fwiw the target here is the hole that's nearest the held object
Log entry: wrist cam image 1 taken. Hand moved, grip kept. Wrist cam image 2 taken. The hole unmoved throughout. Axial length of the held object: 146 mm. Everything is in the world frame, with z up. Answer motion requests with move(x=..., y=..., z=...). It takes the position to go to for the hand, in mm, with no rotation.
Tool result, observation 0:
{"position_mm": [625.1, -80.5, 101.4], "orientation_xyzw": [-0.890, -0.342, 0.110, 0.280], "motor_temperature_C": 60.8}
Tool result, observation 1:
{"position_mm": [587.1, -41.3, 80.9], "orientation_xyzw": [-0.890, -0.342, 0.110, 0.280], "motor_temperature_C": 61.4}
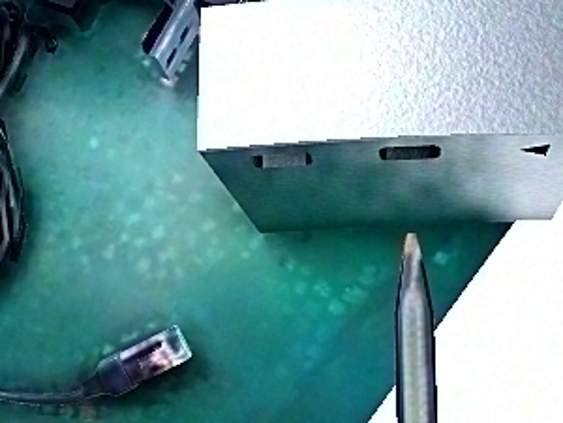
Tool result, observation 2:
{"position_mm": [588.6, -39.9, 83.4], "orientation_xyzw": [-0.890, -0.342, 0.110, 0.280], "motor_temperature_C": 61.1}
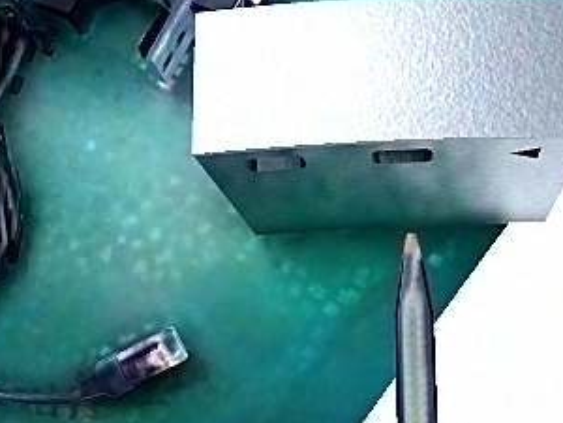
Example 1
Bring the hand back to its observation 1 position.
move(x=587.1, y=-41.3, z=80.9)
